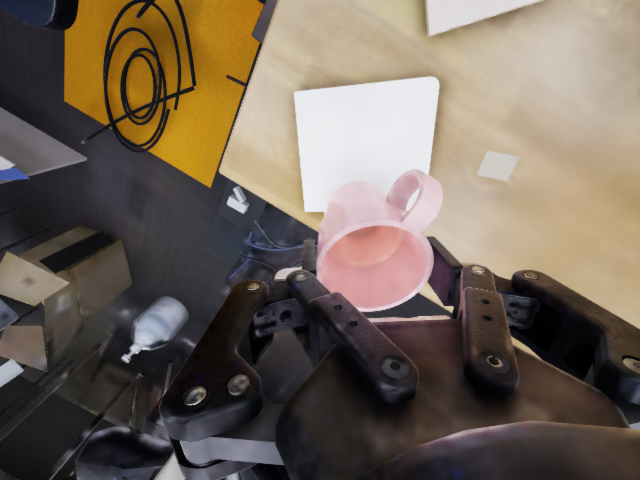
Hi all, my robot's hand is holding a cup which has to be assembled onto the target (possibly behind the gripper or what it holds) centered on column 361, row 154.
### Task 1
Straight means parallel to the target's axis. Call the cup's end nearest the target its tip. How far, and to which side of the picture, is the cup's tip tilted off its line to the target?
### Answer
15° to the left

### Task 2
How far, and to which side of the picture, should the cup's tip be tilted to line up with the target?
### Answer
15° to the right

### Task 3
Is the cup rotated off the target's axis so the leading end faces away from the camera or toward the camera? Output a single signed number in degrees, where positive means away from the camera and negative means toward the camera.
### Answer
-1

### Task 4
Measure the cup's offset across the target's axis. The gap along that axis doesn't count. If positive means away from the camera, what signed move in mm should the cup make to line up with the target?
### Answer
-32.3 mm
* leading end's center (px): [357, 211]
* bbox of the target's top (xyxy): [290, 75, 440, 213]
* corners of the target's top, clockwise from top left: [290, 88], [440, 75], [426, 213], [304, 211]
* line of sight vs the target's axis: 14 degrees
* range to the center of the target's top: 22.3 cm

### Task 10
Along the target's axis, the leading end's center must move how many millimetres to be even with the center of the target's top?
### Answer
Hard to tell when looking along the axis: probably 23 to 47 mm. A look from the side would help.
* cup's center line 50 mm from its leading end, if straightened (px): [347, 246]
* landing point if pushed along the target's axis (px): [360, 197]
